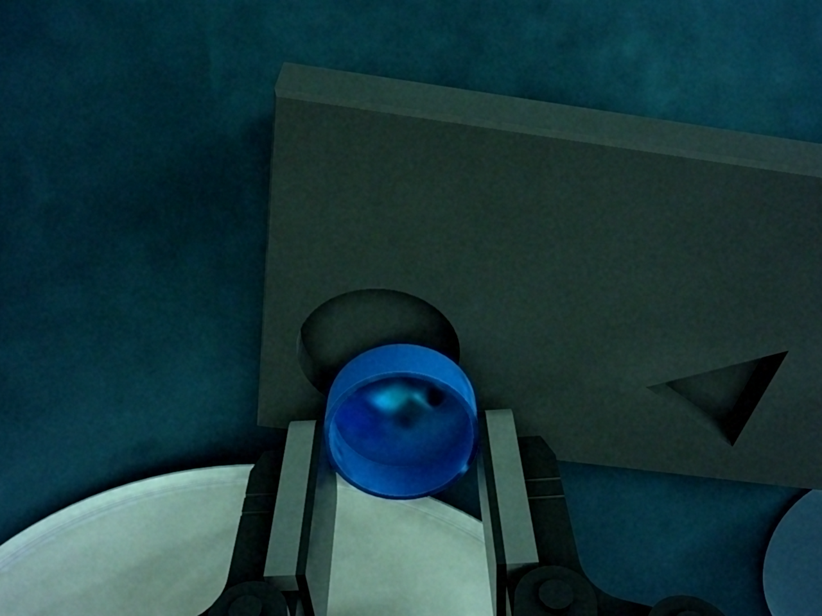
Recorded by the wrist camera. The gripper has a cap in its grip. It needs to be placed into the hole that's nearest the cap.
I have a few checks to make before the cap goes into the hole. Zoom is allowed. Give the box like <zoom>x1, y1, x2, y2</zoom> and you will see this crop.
<zoom>210, 250, 550, 590</zoom>
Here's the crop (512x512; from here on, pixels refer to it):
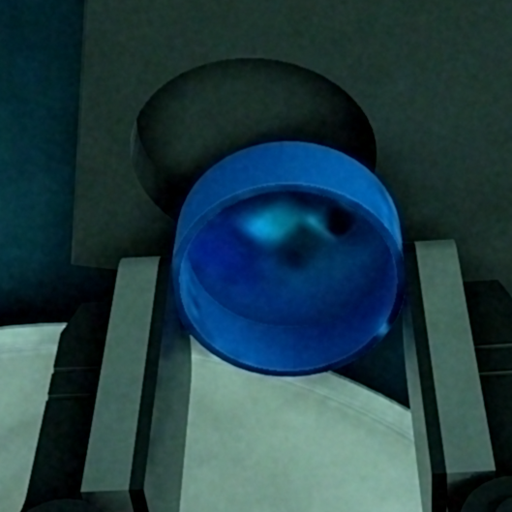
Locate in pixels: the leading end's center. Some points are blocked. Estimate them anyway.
(288, 237)
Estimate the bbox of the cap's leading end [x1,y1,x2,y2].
[177, 140, 400, 327]
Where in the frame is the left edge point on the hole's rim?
(130, 150)
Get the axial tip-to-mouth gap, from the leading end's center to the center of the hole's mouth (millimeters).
5.2 mm
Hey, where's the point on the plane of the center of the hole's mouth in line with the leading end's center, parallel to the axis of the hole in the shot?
(289, 210)
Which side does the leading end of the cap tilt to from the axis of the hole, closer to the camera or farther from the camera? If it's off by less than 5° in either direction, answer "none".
farther
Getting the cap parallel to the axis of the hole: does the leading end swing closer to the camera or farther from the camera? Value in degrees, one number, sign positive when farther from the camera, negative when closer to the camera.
-12
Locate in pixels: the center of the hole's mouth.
(253, 156)
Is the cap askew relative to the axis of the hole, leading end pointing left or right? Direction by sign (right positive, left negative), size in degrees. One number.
-1
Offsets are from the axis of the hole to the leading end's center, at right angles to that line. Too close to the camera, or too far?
Too far.
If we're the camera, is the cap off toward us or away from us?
away from us
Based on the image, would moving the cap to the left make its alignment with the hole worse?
No
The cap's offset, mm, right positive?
5.2 mm
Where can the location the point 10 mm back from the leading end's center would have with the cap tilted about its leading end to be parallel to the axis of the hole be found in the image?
(286, 293)
